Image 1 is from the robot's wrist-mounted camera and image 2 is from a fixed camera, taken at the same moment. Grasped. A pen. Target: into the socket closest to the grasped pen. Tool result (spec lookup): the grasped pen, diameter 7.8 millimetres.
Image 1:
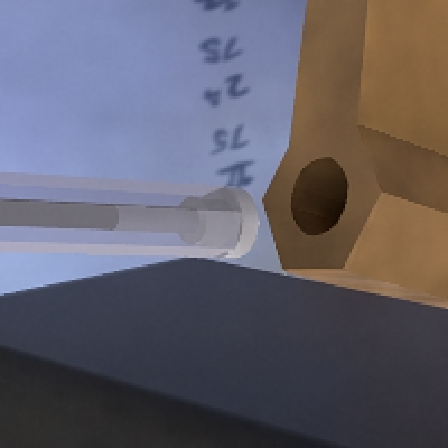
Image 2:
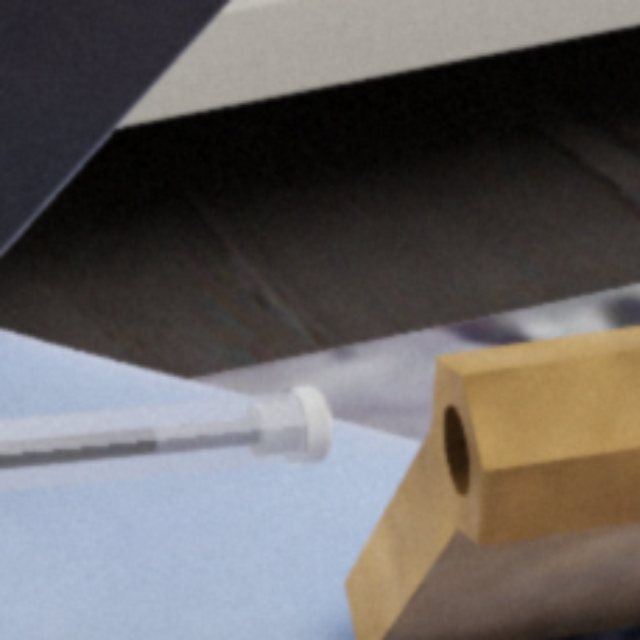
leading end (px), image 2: (320, 424)
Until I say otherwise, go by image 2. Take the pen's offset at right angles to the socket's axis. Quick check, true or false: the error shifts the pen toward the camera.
True
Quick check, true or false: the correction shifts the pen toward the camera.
False
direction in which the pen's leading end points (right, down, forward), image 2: [0.92, -0.08, 0.38]
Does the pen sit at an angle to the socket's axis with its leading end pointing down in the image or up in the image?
down
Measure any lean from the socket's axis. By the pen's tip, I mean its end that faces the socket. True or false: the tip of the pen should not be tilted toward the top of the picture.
False
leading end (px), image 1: (239, 222)
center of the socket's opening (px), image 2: (456, 450)
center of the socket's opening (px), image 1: (319, 196)
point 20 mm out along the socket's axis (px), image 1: (194, 156)
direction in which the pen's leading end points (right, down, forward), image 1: [0.79, 0.16, 0.59]
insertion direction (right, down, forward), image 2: [0.97, -0.14, 0.22]
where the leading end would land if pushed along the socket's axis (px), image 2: (462, 403)
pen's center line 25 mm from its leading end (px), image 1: (56, 214)
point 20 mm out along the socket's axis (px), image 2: (264, 479)
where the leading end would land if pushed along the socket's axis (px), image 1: (331, 249)
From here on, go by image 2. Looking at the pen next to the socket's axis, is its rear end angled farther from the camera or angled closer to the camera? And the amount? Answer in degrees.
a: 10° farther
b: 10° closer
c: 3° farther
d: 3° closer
b
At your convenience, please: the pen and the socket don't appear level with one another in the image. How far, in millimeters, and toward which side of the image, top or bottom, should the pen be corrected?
Toward the bottom, 4.6 mm
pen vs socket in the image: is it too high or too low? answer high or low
high
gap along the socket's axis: 14.7 mm
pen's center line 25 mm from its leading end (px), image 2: (84, 447)
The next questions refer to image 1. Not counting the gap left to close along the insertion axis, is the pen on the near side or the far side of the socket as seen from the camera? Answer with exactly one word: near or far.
near
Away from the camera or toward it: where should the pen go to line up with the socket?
Away from it
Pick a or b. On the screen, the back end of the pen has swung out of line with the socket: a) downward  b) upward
a
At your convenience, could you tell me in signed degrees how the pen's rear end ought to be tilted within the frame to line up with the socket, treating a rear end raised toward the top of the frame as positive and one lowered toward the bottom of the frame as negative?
+10°
